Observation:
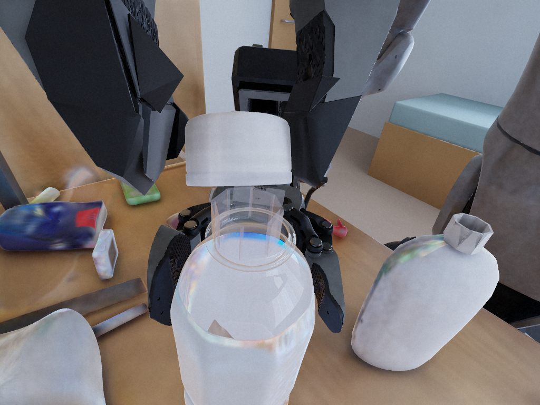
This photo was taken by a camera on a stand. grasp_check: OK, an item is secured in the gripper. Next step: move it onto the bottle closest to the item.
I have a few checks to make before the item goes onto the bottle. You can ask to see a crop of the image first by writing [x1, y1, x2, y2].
[100, 50, 360, 310]
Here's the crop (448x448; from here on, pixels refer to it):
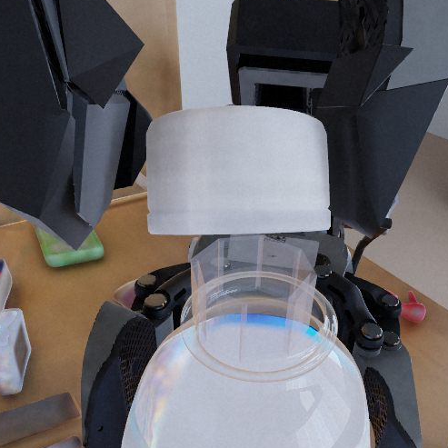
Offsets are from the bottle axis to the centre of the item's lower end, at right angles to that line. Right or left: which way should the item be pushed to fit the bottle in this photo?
It should be pushed to the right.
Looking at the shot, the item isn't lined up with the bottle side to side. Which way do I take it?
Right
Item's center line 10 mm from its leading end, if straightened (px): (243, 175)
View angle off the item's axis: 88.3 degrees
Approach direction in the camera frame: [-0.10, 0.82, 0.56]
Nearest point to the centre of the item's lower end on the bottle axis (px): (256, 214)
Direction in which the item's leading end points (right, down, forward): [0.02, 0.99, 0.10]
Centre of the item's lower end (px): (241, 230)
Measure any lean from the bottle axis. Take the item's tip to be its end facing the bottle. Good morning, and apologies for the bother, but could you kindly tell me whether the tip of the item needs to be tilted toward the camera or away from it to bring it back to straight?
Away
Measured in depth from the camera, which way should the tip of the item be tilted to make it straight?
Away from the camera
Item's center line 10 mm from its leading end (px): (239, 170)
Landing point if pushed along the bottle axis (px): (239, 286)
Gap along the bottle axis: 11.6 mm
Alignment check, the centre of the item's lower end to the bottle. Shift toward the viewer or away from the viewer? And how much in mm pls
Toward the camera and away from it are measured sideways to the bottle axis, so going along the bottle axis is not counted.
6.2 mm away
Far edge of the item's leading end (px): (246, 228)
